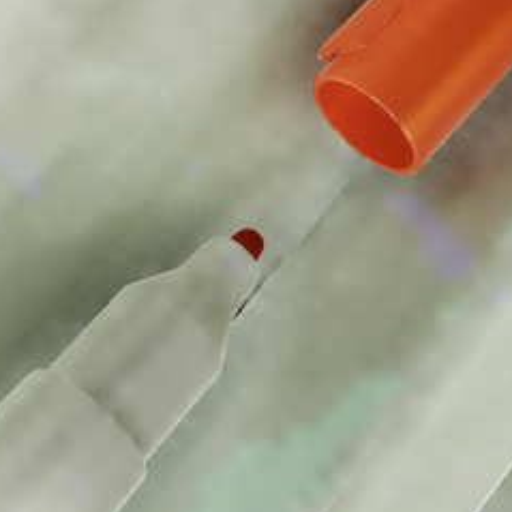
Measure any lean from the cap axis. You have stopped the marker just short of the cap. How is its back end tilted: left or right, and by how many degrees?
Right, 2°

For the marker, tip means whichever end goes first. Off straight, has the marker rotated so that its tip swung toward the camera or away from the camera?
Away from the camera

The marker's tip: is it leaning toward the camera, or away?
away

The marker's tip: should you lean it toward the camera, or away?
toward
